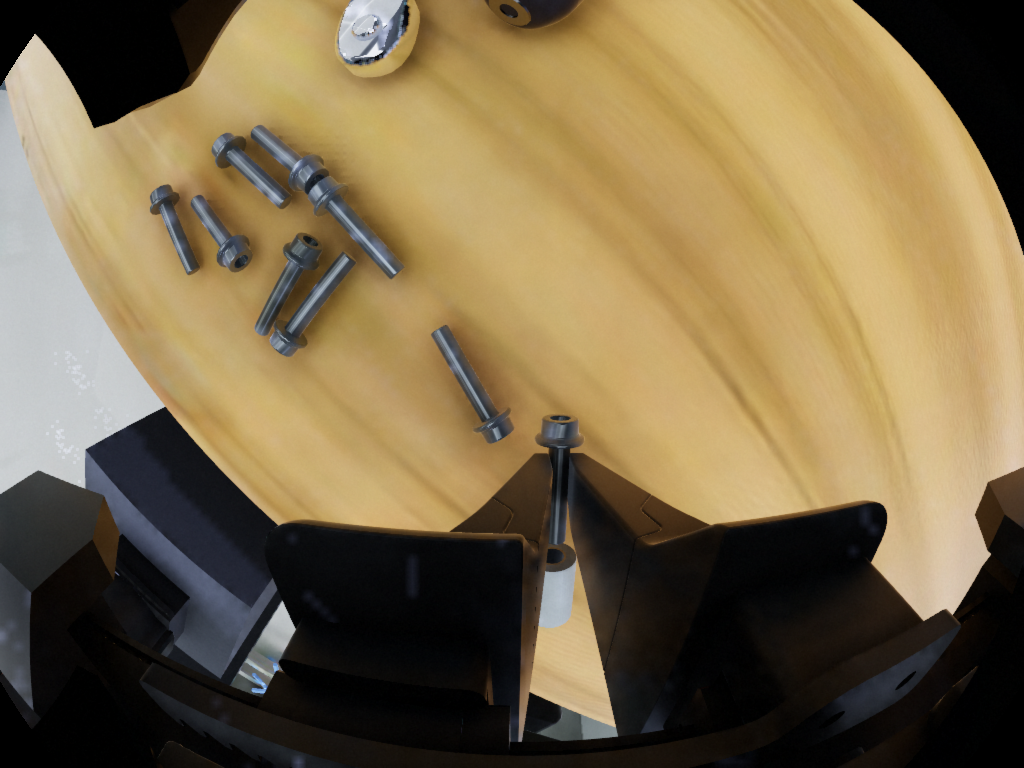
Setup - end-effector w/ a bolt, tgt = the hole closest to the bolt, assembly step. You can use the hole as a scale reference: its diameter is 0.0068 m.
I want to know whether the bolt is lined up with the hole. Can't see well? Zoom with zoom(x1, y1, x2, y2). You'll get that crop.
zoom(470, 420, 660, 610)
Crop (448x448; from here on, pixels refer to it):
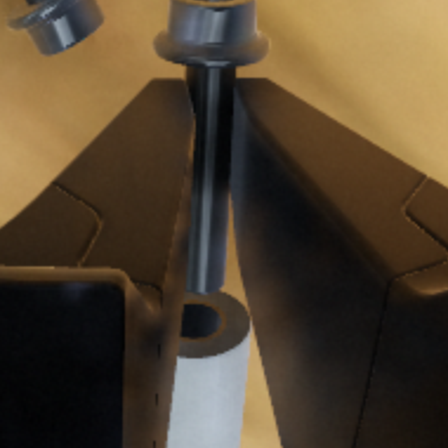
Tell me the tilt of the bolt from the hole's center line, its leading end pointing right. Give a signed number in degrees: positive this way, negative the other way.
-0.2
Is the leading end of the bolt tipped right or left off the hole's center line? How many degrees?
left, 0.2°
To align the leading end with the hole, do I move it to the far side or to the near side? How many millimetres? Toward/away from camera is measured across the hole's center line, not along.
near side, 1.5 mm
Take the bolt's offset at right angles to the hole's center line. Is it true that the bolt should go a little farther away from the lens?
No
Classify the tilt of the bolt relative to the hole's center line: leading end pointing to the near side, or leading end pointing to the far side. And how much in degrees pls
near side, 6.7°
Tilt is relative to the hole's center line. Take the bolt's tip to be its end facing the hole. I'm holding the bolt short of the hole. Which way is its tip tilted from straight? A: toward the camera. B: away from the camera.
A
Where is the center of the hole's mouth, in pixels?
[193, 320]
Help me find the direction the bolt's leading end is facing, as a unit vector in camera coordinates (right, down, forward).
[0.00, 0.99, 0.17]
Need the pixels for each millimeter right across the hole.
8.1
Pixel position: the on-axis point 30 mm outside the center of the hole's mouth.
[201, 108]
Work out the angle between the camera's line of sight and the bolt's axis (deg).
58.5°
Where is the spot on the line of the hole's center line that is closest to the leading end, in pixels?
[194, 290]
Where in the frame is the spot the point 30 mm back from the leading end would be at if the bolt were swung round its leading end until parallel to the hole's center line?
[210, 62]
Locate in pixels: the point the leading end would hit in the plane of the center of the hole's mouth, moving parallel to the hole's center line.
[199, 313]
